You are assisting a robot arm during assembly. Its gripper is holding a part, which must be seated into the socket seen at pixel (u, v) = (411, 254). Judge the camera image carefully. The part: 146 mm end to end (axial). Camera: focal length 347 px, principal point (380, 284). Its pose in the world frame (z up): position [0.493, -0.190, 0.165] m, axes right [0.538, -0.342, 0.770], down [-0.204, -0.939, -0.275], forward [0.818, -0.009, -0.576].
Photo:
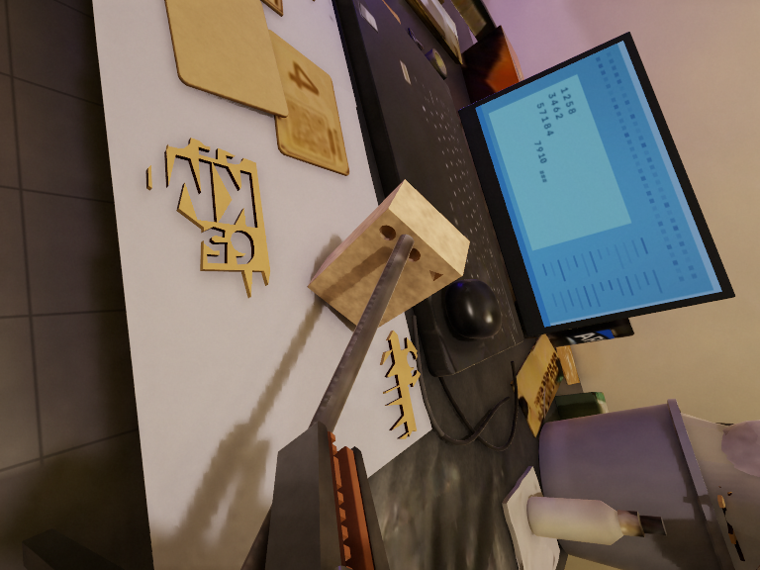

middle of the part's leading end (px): (406, 240)
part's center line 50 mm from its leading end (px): (369, 322)
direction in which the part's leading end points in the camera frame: [0.34, -0.73, 0.60]
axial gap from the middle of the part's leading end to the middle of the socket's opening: 4.2 mm
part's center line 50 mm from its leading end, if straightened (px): (374, 312)
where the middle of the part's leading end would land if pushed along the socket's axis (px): (408, 235)
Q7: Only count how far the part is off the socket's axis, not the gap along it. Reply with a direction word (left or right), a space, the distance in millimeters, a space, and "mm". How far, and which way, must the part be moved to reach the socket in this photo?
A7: right 5.2 mm
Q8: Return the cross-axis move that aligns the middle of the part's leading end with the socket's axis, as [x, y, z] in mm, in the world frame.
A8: [5.2, -9.1, -4.7]
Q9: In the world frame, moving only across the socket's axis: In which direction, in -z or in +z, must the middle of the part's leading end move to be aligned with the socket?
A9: -z
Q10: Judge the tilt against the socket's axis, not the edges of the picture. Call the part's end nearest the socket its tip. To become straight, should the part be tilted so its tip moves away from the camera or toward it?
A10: It should be tilted so its tip moves away from the camera.
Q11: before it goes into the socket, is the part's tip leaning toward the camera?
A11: yes
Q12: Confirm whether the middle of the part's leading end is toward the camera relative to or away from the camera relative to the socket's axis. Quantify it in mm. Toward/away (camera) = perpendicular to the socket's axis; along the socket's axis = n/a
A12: toward, 10.2 mm
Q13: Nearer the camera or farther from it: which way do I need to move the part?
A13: Farther from it.
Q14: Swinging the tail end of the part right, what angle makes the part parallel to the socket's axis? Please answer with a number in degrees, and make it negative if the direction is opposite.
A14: 1
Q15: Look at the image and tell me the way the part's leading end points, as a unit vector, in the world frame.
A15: [0.82, 0.56, 0.12]
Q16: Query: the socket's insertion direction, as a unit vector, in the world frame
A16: [0.87, 0.50, 0.00]
